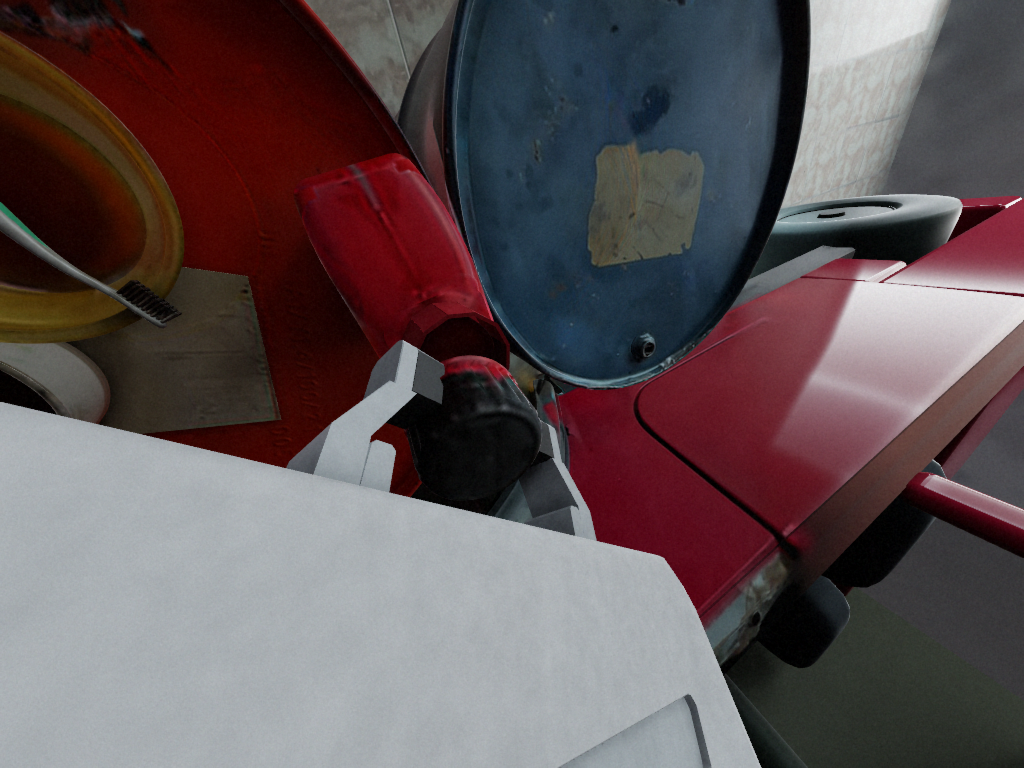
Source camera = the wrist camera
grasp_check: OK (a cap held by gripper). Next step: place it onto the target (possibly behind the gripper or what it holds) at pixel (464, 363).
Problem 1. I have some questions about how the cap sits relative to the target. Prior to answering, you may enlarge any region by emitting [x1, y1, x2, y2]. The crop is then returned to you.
[330, 290, 580, 540]
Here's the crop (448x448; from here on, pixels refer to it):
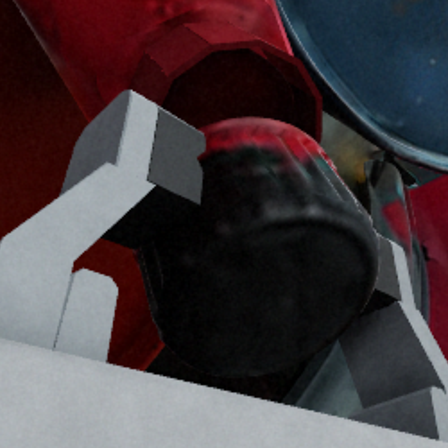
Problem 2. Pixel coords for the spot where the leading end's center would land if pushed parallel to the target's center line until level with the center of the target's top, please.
[232, 204]
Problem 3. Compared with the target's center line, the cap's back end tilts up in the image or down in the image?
down
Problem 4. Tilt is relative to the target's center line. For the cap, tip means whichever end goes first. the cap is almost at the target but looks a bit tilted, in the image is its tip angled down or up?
its tip is angled up.
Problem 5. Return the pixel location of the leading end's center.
[239, 213]
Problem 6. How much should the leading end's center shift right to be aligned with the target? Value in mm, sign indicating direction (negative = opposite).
+3.2
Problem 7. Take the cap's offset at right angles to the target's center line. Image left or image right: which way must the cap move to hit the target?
Image right
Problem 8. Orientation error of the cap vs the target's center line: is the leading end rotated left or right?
right
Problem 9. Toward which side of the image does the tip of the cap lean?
Right
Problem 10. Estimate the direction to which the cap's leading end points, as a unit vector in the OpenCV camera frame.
[-0.39, -0.48, 0.79]
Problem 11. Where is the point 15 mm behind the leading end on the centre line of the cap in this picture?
[260, 256]
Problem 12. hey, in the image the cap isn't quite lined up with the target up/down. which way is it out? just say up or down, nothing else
down
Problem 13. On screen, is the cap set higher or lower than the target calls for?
lower
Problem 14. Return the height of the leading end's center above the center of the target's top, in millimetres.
4.6 mm
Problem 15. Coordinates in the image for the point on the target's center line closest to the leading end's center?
[248, 139]
